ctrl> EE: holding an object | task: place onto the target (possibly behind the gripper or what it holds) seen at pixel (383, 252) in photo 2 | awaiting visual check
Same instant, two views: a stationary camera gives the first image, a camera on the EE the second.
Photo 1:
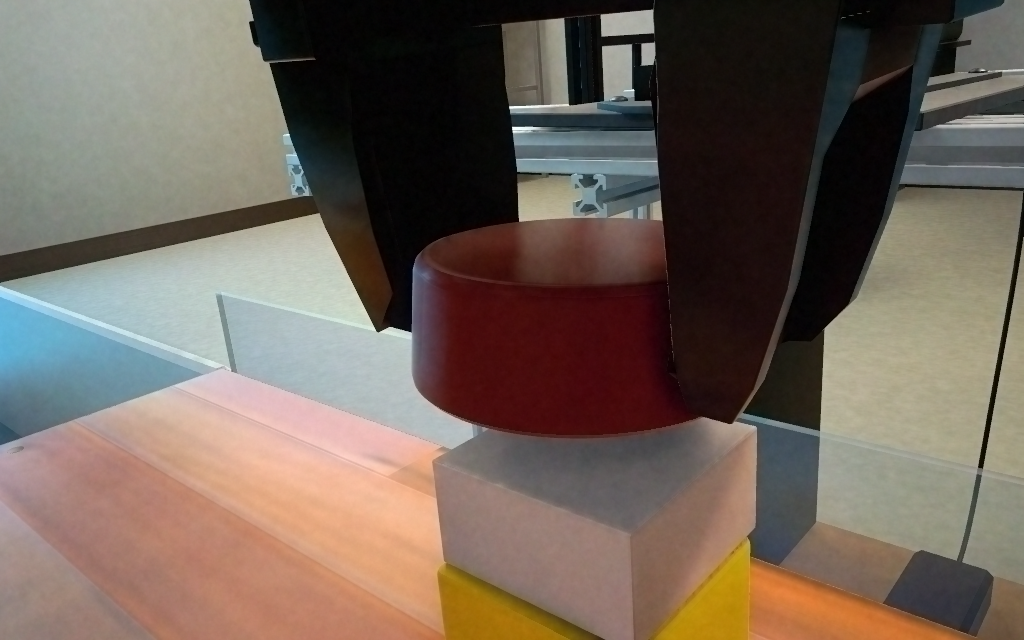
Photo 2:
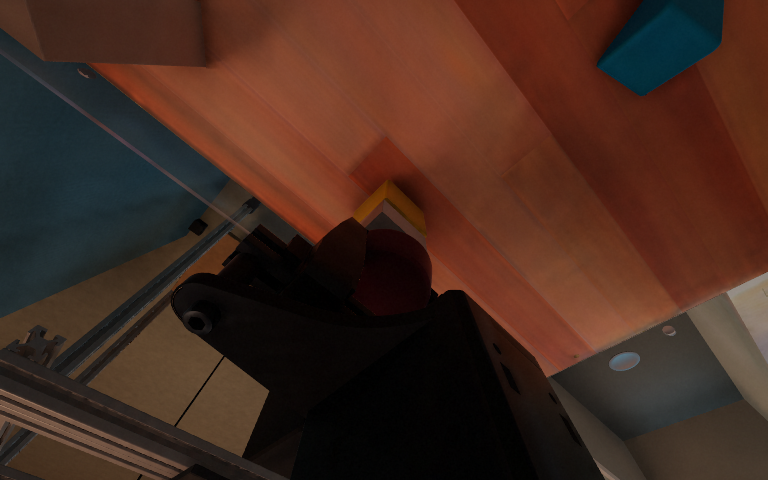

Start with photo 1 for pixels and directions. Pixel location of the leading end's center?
(577, 371)
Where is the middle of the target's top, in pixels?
(595, 442)
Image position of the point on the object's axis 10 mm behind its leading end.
(576, 293)
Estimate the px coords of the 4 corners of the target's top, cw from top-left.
(427, 460), (572, 380), (760, 425), (630, 536)
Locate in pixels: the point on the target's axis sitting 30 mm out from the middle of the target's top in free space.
(583, 200)
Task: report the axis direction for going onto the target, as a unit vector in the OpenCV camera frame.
[0.08, 0.95, 0.30]
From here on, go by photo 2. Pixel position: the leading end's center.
(385, 268)
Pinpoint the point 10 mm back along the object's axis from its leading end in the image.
(383, 282)
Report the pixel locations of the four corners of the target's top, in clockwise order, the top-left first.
(338, 251), (382, 210), (428, 252), (383, 287)
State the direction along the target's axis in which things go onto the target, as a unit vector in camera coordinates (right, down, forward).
[0.05, -0.49, 0.87]
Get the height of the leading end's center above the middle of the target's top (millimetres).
8
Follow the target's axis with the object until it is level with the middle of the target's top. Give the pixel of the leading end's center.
(386, 258)
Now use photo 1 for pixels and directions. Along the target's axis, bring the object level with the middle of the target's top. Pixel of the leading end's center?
(580, 432)
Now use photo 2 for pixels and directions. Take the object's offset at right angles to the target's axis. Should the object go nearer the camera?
Yes
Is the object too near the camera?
No
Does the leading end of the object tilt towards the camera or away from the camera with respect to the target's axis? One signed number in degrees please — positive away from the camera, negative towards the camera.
-0.6
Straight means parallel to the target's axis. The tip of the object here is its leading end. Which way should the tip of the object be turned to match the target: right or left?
Left
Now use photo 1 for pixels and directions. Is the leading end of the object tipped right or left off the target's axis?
left
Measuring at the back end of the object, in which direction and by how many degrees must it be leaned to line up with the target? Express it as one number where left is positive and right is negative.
+2.6°
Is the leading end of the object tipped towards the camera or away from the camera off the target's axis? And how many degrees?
0.7° towards
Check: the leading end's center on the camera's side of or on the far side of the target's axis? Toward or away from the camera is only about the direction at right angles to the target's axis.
far side
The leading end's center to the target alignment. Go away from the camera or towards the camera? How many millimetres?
3 mm towards
